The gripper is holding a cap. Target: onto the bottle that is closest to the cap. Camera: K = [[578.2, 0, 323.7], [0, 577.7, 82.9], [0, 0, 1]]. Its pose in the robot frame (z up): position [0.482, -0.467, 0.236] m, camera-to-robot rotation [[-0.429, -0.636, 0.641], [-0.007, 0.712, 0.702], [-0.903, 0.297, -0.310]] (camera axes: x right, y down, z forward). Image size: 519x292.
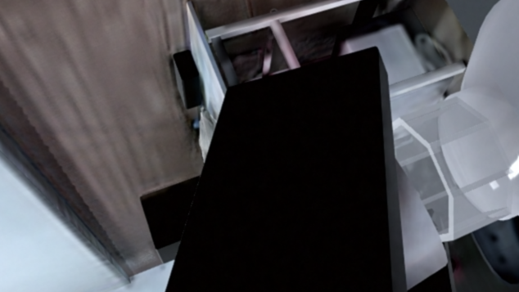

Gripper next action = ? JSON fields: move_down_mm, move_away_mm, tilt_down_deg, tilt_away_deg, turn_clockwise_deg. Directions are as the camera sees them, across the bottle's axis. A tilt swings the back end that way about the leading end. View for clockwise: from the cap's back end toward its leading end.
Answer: {"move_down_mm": 0.0, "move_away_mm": 4.2, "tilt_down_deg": -8, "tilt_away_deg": -13, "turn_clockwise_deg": 0}
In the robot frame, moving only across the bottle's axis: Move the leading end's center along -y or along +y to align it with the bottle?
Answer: +y
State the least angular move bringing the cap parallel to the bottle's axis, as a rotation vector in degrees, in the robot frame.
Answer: [15, 1, 0]
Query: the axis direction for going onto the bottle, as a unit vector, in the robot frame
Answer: [0.00, 0.00, -1.00]
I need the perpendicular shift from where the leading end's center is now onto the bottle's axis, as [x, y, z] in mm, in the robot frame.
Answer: [2.0, 3.7, 0.0]
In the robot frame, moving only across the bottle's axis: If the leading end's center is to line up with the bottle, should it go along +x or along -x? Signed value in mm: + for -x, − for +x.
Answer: -2.0
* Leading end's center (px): (398, 188)
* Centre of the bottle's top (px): (415, 181)
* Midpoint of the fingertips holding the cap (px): (346, 169)
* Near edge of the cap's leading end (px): (413, 185)
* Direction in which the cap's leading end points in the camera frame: [0.87, -0.48, 0.12]
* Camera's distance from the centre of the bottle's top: 11.6 cm
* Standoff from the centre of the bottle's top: 5.5 mm
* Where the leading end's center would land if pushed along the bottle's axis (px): (423, 177)
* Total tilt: 15°
